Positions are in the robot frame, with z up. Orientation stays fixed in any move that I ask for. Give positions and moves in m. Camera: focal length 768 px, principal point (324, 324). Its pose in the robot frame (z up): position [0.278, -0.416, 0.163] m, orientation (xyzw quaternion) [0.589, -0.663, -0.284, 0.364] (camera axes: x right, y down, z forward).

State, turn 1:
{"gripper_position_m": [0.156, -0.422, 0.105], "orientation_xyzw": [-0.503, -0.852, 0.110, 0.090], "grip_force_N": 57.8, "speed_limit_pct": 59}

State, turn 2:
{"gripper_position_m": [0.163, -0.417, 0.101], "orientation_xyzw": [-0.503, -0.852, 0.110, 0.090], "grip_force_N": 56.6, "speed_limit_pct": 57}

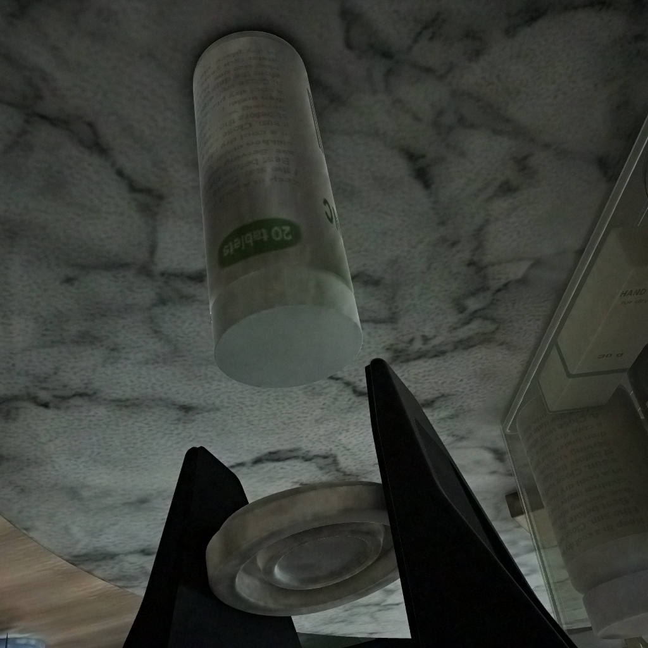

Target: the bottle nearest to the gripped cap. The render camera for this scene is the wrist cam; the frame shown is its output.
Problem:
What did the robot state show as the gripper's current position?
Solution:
[0.163, -0.417, 0.101]
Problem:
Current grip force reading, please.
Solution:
56.6 N
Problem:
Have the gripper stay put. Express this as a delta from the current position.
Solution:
[0.000, 0.000, 0.000]
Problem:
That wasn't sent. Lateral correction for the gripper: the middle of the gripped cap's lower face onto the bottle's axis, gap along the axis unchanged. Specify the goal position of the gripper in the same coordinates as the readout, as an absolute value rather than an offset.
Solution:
[0.157, -0.417, 0.101]
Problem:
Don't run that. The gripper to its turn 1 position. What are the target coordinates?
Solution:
[0.156, -0.422, 0.105]
